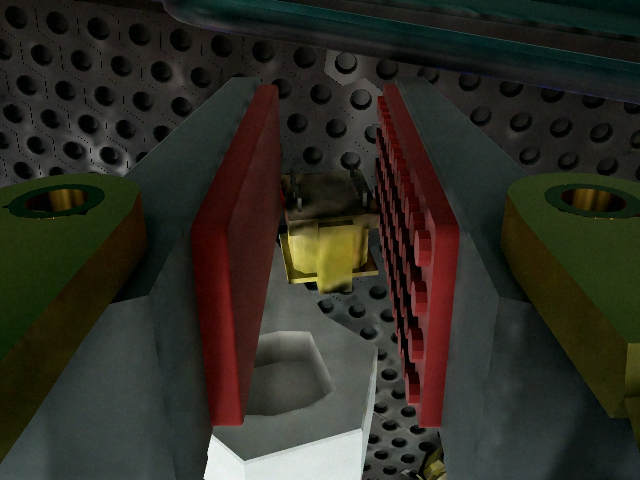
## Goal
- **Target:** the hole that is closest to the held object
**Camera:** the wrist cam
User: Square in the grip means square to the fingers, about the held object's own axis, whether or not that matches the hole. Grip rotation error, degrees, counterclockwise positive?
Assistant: +10°
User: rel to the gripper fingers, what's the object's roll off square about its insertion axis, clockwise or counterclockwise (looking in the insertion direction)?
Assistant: counterclockwise
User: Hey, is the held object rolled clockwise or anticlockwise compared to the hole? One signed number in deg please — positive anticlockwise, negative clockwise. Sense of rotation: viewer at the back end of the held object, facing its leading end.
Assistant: -9
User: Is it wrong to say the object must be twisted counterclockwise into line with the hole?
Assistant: No
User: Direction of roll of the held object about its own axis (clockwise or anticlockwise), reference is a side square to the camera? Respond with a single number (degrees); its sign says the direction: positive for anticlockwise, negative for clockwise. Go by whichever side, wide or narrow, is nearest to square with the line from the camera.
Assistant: +10
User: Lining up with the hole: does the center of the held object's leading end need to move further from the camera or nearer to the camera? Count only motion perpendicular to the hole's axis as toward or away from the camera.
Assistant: further
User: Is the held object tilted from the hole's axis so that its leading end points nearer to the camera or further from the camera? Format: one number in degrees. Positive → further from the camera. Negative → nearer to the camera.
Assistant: 0
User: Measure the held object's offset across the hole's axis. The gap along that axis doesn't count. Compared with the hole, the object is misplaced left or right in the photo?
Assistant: Right
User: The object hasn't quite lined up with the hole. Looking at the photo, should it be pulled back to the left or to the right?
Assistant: It should be pulled back to the left.
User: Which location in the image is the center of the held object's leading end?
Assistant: (326, 261)
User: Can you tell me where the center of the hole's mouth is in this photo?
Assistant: (276, 370)
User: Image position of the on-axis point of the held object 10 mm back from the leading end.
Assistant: (326, 214)
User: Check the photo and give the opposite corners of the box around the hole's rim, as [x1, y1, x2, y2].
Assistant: [221, 331, 333, 415]
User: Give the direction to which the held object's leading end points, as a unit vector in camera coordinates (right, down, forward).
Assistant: [0.00, 0.83, 0.56]
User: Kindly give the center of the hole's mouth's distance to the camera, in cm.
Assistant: 13.6 cm
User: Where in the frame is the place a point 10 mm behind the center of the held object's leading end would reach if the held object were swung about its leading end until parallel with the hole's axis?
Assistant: (326, 214)
